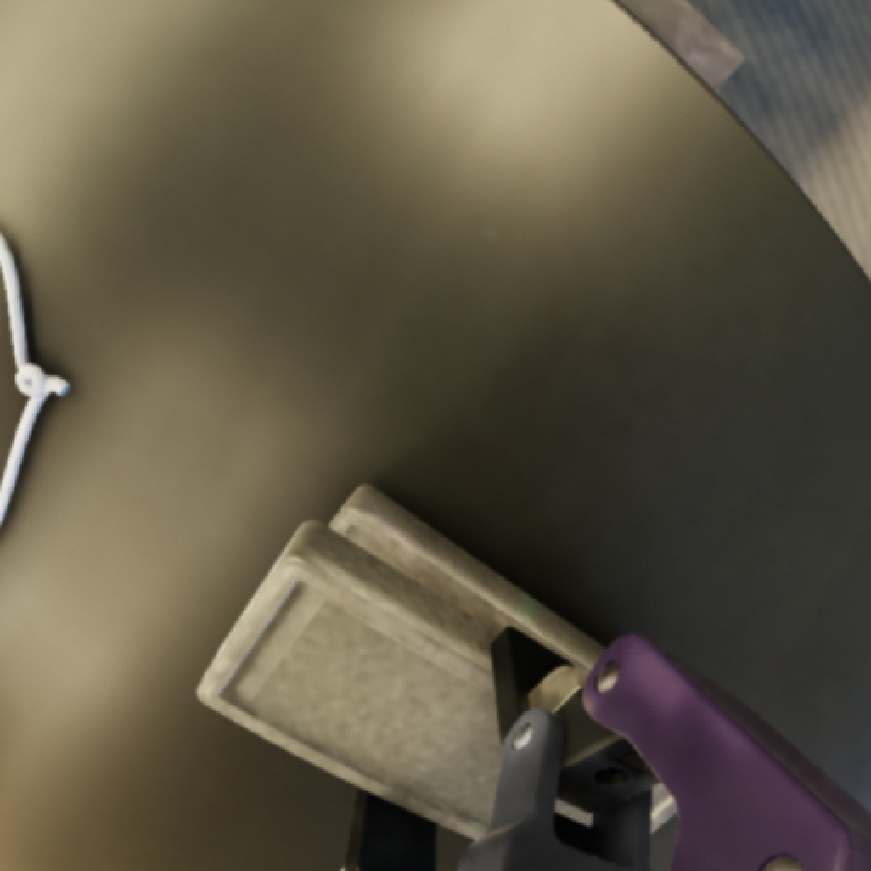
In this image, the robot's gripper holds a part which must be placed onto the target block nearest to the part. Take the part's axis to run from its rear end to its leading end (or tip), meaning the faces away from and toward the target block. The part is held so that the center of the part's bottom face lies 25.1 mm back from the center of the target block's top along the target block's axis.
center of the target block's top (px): (471, 671)
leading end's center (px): (461, 696)
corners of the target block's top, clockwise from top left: (345, 501), (665, 717), (568, 796), (267, 611)
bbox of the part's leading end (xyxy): [226, 514, 669, 819]
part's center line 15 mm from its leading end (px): (464, 731)
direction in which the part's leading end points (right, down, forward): [0.02, -0.32, 0.95]
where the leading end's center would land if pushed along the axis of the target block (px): (468, 645)
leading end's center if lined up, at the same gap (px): (464, 723)

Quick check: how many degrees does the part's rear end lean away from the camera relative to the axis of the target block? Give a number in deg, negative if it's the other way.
-1.8

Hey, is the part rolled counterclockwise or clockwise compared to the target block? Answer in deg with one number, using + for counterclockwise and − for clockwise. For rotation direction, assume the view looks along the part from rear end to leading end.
0.1

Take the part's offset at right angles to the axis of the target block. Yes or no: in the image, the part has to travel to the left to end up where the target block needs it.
No

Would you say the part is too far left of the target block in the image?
Yes

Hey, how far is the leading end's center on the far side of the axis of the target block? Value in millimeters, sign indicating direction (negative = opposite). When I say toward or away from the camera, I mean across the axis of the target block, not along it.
-9.8

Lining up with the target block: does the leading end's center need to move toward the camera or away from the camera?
away
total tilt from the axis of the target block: 7.7°
